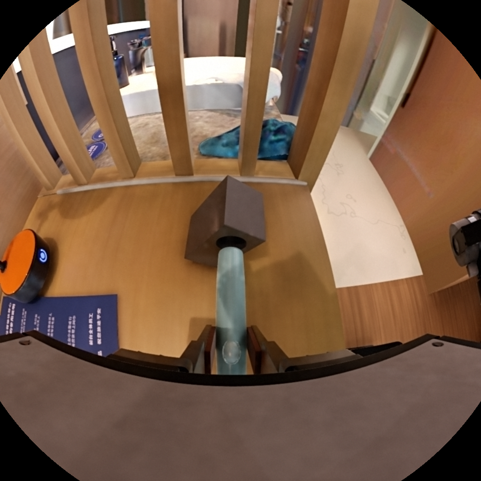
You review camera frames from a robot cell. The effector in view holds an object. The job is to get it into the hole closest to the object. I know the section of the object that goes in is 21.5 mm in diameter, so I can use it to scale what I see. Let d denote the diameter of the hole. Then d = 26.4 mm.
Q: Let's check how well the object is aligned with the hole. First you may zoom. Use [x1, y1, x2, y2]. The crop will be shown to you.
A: [170, 190, 330, 350]
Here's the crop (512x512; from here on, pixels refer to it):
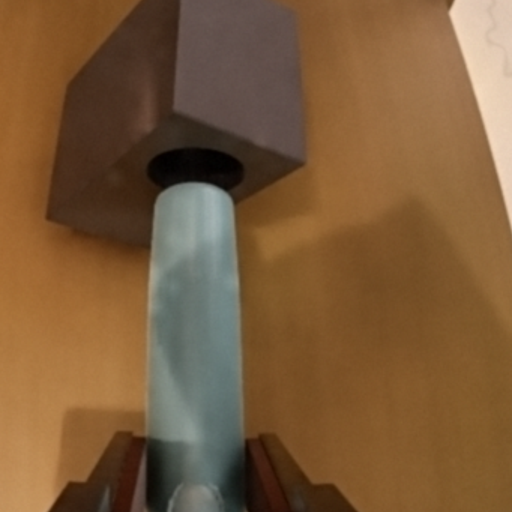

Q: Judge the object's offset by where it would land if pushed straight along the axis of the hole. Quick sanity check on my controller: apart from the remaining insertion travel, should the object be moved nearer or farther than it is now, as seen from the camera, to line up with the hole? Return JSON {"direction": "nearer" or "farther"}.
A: {"direction": "farther"}

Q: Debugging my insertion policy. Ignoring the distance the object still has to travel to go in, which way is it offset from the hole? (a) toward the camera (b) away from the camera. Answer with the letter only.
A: a

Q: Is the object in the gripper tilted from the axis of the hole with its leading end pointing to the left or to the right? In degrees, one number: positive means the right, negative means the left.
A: -2

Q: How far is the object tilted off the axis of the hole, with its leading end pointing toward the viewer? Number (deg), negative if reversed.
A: 0
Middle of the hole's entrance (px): (195,173)
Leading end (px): (194,196)
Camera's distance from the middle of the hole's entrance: 16.9 cm
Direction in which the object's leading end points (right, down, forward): [-0.02, -0.87, 0.49]
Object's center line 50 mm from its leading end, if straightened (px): (188,392)
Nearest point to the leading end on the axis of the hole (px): (194,201)
